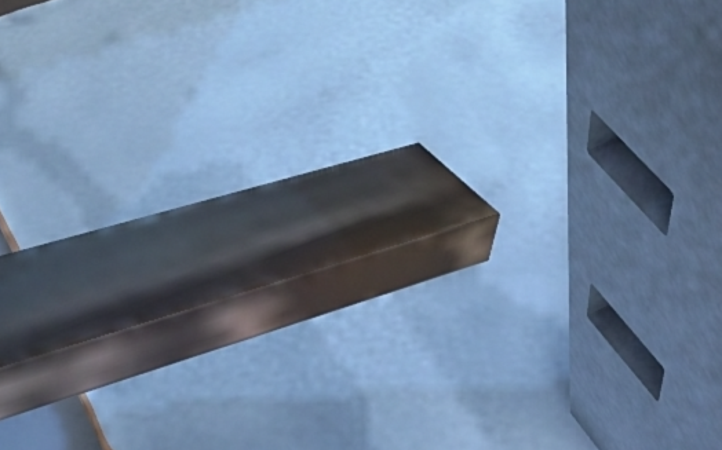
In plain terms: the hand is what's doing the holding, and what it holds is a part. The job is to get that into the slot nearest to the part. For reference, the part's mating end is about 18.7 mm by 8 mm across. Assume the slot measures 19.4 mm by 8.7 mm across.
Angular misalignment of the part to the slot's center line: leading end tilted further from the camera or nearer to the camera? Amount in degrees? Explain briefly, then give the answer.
If it were straight, the part would be seen about 72° from end-on
It's seen about 62° from end-on
Its back end leans 72 - 62 = 10° nearer to the camera, so its leading end points further from the camera
Answer: 10° further
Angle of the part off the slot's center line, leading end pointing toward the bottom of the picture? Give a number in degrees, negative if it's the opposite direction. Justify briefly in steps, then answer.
Leading end at [456, 199]
50 mm back along its center line: [50, 320]
If it were straight, that would be at [57, 375]
The difference has a component of 51.0 px toward the top of the picture
At about 9.35 px/mm, that's 51.0 / 9.35 = 5.5 mm
Its back end leans asin(5.5 / 50) = 6° that way, so its leading end points toward the bottom of the picture
Answer: 6
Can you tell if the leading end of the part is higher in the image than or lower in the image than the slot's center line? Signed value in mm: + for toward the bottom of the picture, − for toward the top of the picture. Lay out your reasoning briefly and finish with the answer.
Leading end at [456, 199], slot at [628, 172]
Gap along the axis ≈ 22.8 mm
Pushed straight in, it lands at [611, 130]
Its miss has a component of 44.9 px toward the top of the picture
Scale that way ≈ 7.84 px/mm
Offset = 44.9 / 7.84 = 5.7 mm
Answer: -5.7
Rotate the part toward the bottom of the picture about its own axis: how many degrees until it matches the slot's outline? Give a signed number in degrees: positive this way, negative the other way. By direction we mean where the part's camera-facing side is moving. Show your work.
Across its leading end, its midline runs from [454, 226] to [458, 171]
Matched to the slot, that would run from [452, 224] to [460, 173]
So it's rolled about 6° toward the top of the picture
Answer: 6
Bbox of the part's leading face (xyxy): [415, 143, 500, 257]
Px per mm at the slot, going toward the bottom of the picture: 7.9
